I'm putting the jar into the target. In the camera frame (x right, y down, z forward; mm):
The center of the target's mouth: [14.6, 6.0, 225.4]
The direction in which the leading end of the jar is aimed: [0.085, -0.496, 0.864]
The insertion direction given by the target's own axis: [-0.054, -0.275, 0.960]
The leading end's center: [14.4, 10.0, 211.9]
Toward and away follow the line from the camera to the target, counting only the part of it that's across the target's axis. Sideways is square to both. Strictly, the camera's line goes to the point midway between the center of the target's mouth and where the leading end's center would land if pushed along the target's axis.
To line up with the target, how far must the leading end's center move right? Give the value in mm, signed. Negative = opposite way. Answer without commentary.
+1
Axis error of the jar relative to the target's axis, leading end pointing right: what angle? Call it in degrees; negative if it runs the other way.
+12
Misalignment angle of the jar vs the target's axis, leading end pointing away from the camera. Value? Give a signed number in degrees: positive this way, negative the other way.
-10
